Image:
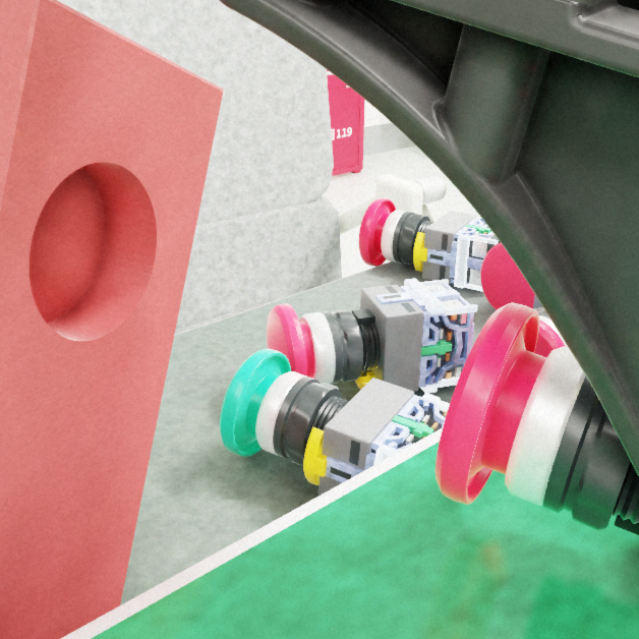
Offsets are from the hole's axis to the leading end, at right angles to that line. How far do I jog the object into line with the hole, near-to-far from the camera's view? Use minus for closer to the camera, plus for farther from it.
-8 mm
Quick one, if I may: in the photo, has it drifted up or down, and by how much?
Down, 10 mm
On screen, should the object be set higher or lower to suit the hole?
higher
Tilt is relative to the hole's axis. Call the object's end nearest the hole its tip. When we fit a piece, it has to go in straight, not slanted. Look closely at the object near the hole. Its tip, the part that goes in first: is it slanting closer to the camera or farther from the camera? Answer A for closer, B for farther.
A
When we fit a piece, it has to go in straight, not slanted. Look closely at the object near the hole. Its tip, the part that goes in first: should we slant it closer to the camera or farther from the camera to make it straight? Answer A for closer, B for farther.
B
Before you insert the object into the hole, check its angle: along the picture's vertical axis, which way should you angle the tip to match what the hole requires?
Down
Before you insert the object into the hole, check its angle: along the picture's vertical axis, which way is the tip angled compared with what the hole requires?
Up
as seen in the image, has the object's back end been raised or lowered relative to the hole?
it's been lowered.
